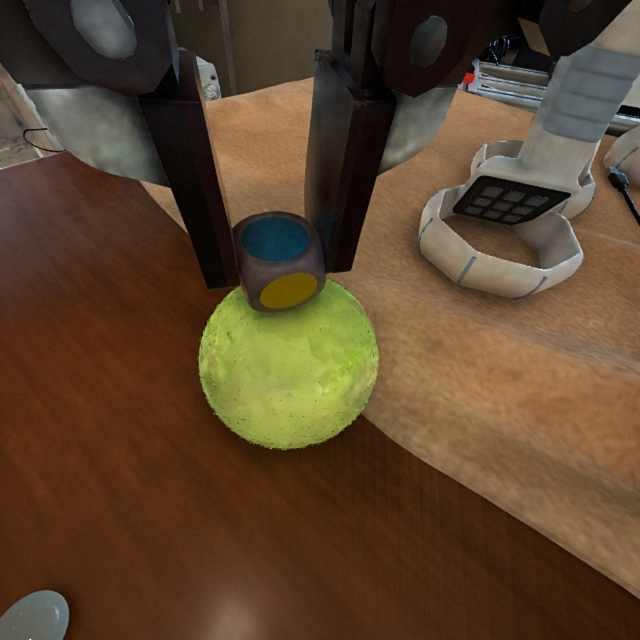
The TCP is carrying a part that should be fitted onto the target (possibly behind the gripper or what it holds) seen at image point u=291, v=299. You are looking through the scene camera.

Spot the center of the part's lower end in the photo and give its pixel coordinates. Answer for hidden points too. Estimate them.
(278, 285)

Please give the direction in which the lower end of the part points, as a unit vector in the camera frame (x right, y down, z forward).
[-0.10, 0.49, 0.86]

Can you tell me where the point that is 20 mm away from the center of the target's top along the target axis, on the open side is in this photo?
(292, 243)

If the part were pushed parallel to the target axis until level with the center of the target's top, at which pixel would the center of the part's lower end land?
(278, 292)

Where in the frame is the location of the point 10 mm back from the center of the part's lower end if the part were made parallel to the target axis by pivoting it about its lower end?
(276, 258)

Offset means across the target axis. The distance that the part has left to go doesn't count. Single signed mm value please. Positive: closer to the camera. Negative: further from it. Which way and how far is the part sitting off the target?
-3

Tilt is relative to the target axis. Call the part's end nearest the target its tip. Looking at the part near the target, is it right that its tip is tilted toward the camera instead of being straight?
No

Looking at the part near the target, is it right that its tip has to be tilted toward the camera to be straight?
Yes

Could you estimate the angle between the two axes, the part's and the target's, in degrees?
8
